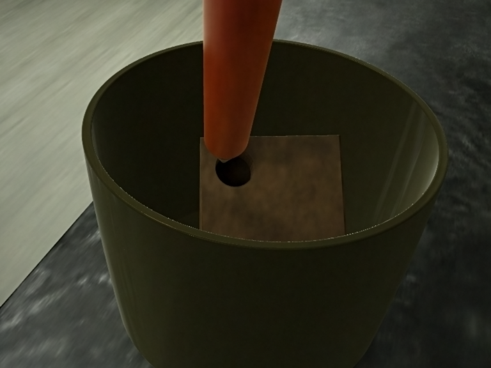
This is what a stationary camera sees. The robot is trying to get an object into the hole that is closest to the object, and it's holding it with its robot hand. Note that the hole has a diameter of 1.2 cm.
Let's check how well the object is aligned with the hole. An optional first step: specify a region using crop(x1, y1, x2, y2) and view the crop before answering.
crop(180, 110, 280, 210)
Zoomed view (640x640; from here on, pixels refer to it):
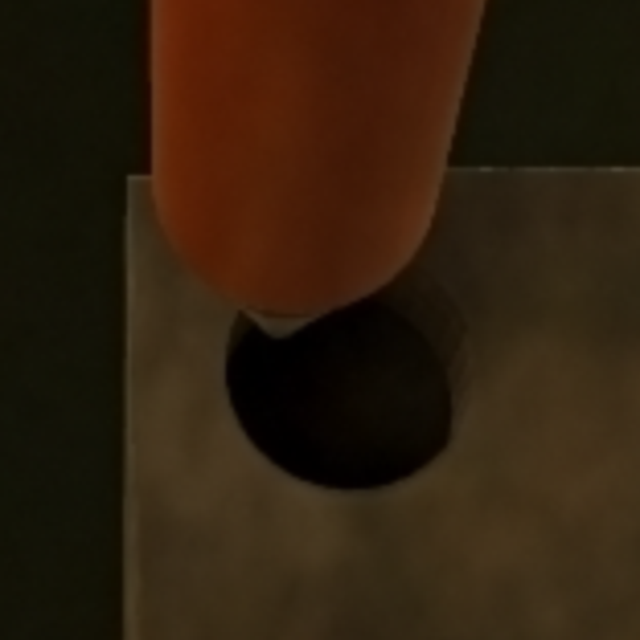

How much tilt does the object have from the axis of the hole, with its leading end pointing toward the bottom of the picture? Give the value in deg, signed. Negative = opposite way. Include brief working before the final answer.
Leading end at (278, 323)
30 mm back along its center line: (302, 123)
If it were straight, that would be at (310, 185)
The difference has a component of 62.6 px toward the top of the picture
At about 24.31 px/mm, that's 62.6 / 24.31 = 2.6 mm
Its tail end leans asin(2.6 / 30) = 5° that way, so its leading end points toward the bottom of the picture
Answer: 5

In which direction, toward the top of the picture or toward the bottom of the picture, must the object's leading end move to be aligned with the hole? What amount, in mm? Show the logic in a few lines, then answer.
Leading end at (278, 323), hole at (350, 367)
Gap along the axis ≈ 1.1 mm
Pushed straight in, it lands at (277, 327)
Its miss has a component of 38.7 px toward the top of the picture
Scale that way ≈ 20.3 px/mm
Offset = 38.7 / 20.3 = 1.9 mm
Answer: Down, 1.9 mm

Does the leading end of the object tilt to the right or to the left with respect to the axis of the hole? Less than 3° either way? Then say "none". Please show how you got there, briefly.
Leading end at (278, 323)
30 mm back along its center line: (302, 123)
If it were straight, that would be at (310, 185)
The difference has a component of 8.2 px to the left
At about 25.02 px/mm, that's 8.2 / 25.02 = 0.3 mm
Its tail end leans asin(0.3 / 30) = 1° that way, so its leading end points to the right
Answer: none

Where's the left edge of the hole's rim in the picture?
(224, 365)

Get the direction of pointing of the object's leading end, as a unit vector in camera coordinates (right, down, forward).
[-0.07, 0.23, 0.97]

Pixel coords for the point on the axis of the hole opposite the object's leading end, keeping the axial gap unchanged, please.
(351, 363)
